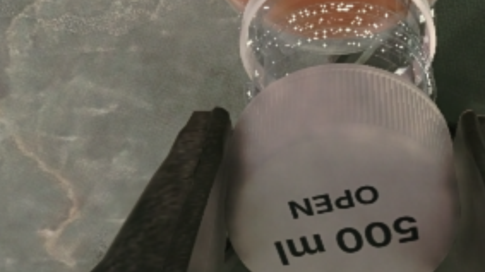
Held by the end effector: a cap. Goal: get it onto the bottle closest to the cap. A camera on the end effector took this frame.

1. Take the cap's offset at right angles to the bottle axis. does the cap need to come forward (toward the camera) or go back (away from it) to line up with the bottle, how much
forward, 1.6 mm

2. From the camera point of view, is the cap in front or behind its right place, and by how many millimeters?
Behind, 1.6 mm

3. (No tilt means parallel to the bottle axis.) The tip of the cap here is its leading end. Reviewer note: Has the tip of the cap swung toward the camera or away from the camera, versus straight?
The tip has swung 10.6° away from the camera.

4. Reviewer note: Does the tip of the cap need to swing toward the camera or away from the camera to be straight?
The tip needs to swing 10.6° toward the camera.
